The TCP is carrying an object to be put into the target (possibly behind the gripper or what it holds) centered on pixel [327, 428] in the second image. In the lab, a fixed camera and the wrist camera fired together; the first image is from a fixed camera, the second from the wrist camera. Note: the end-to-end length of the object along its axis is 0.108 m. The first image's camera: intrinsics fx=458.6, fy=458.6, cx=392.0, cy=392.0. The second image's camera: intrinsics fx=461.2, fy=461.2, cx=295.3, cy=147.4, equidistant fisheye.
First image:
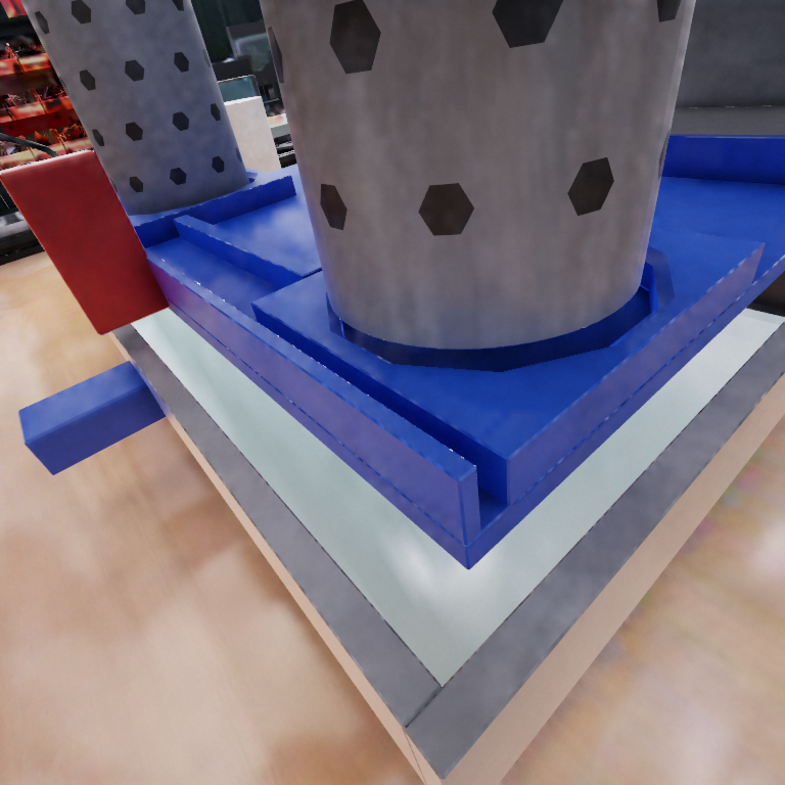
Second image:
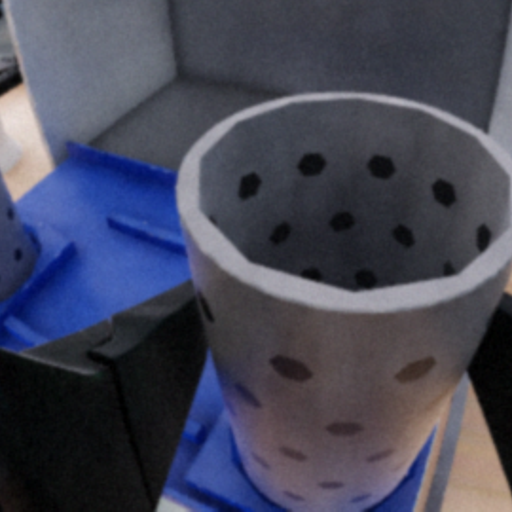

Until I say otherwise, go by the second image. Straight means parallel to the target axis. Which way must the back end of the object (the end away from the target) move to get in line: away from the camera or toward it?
Toward it
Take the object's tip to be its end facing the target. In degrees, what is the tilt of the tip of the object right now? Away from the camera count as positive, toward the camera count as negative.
-1.9°
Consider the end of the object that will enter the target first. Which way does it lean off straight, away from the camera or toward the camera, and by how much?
Toward the camera, 1.9°
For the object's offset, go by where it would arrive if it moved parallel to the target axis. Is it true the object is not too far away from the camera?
Yes
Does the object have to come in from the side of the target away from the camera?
No
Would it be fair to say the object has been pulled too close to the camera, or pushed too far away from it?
pulled
